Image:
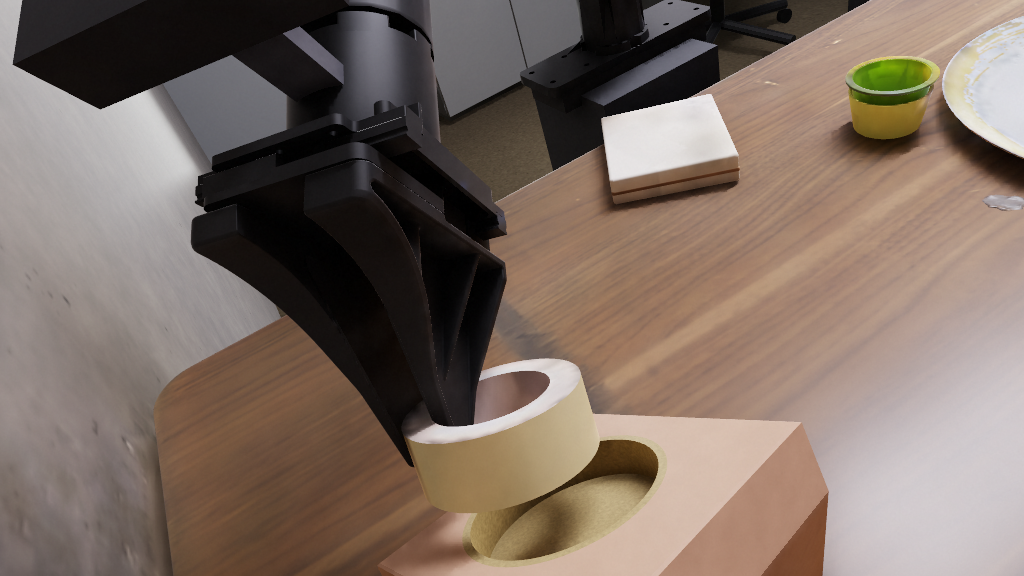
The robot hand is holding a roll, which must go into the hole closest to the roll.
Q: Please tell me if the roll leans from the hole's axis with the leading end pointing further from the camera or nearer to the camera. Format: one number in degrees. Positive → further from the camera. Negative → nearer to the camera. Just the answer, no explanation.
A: 4
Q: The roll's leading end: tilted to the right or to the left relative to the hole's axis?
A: Left
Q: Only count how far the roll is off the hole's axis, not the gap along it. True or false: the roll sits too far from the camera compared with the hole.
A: True
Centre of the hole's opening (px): (562,493)
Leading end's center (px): (511,459)
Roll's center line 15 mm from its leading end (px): (499,423)
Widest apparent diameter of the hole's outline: 204 px
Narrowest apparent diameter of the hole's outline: 91 px
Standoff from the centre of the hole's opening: 0.0146 m
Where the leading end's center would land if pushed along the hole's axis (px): (526,492)
